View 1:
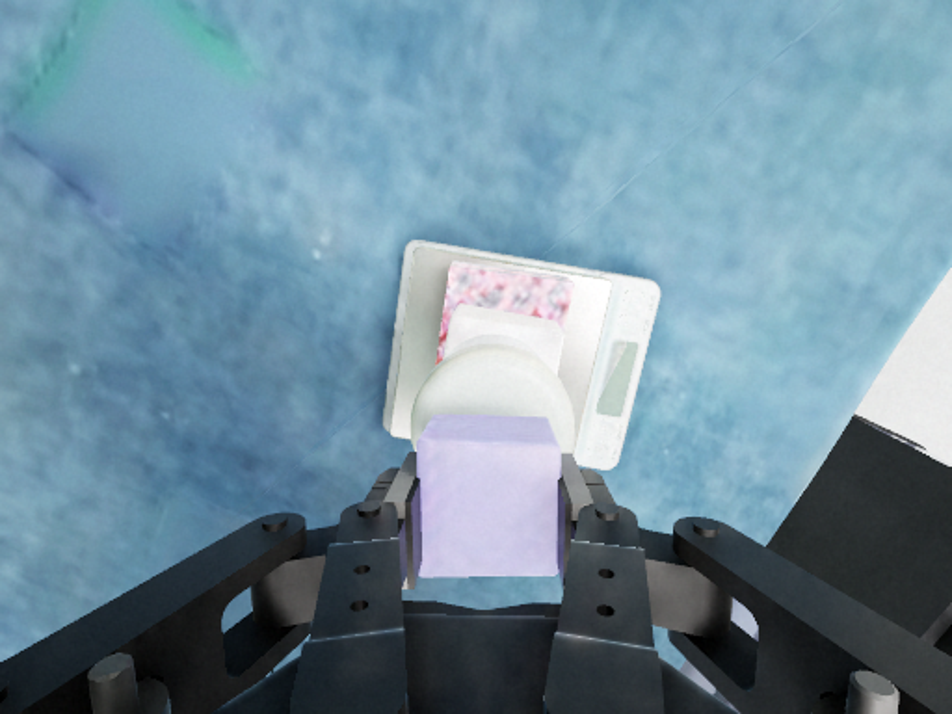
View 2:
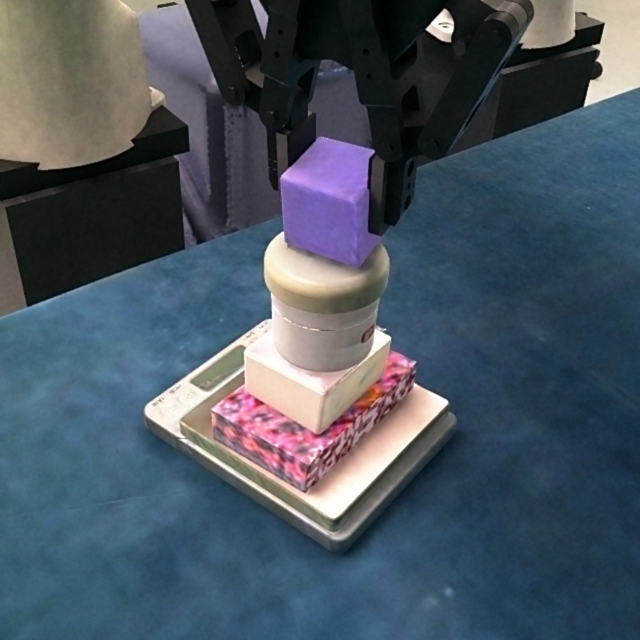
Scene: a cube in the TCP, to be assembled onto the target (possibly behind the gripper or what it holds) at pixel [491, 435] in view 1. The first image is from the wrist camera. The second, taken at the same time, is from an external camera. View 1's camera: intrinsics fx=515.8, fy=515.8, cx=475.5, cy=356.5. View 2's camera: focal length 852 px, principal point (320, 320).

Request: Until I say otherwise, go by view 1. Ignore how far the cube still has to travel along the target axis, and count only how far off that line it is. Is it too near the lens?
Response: No
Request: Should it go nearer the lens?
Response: Yes
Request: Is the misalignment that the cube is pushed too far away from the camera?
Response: Yes
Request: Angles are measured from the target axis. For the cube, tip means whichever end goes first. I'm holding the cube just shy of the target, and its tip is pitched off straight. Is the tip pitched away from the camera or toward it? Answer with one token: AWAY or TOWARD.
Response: AWAY
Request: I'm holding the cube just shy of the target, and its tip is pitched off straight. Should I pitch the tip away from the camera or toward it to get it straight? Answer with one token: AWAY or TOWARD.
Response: TOWARD
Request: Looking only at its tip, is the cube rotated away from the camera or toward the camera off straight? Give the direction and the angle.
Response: Away from the camera, 7.2°
